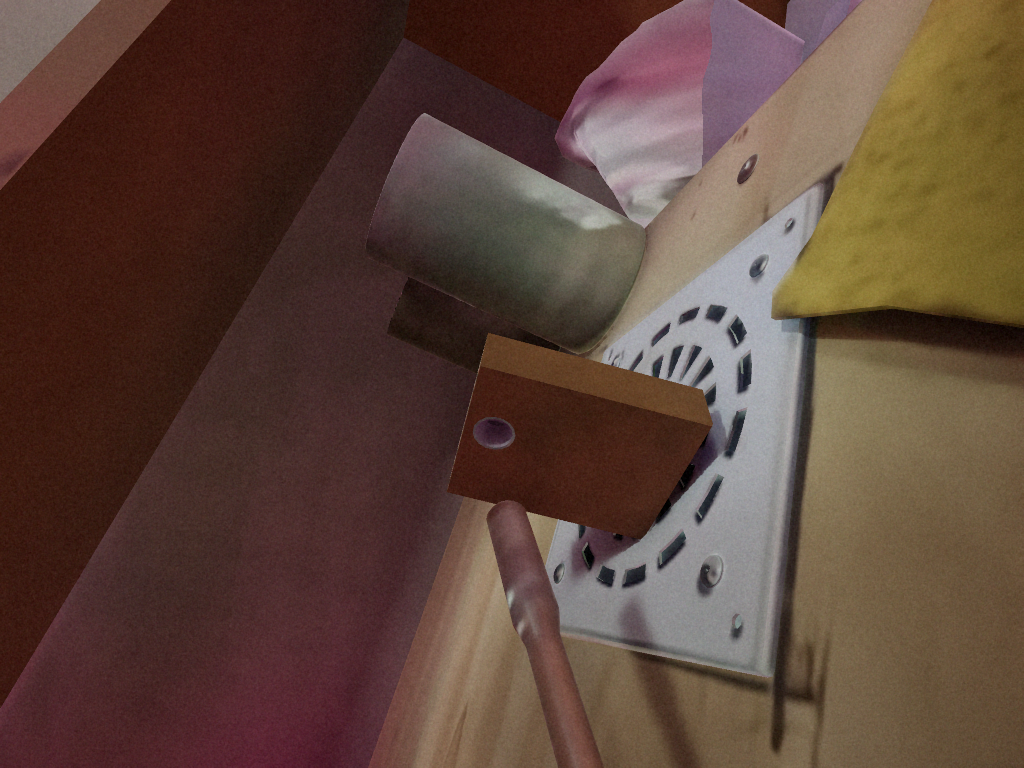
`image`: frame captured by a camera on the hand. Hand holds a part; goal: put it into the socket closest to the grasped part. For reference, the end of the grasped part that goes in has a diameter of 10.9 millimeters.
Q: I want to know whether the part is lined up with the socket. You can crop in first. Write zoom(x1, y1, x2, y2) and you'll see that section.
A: zoom(430, 370, 690, 630)
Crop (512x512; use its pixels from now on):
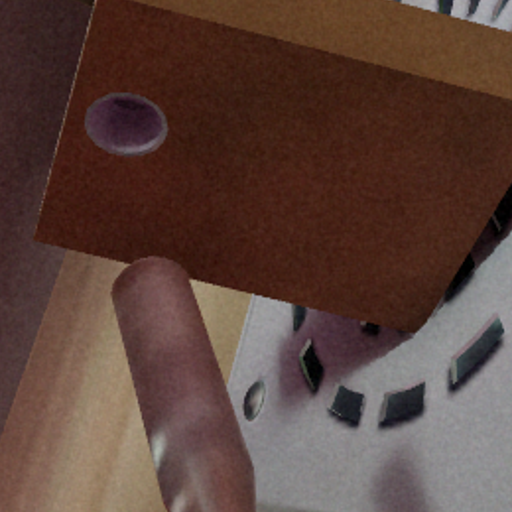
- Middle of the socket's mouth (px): (126, 125)
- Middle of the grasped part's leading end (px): (148, 283)
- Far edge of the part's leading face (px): (145, 313)
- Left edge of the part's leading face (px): (109, 285)
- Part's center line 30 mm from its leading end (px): (201, 459)
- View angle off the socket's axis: 41 degrees
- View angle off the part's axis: 45 degrees
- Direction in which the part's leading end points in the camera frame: [-0.21, -0.50, 0.84]
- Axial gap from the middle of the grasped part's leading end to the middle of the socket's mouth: 28.9 mm
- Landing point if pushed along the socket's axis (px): (167, 145)
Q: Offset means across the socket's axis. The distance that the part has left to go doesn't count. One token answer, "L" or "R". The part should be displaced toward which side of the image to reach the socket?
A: L
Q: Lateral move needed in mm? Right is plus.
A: -7.0 mm
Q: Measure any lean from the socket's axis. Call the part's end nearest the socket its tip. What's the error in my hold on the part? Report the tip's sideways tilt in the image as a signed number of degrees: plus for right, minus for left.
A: -17°
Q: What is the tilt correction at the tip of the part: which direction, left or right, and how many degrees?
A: Right, 17°
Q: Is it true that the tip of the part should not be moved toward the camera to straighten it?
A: No
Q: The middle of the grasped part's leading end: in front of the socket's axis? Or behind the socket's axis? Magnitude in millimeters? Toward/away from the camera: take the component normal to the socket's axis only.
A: Behind, 2.9 mm
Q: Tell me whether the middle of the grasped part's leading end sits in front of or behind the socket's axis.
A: Behind
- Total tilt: 18 degrees
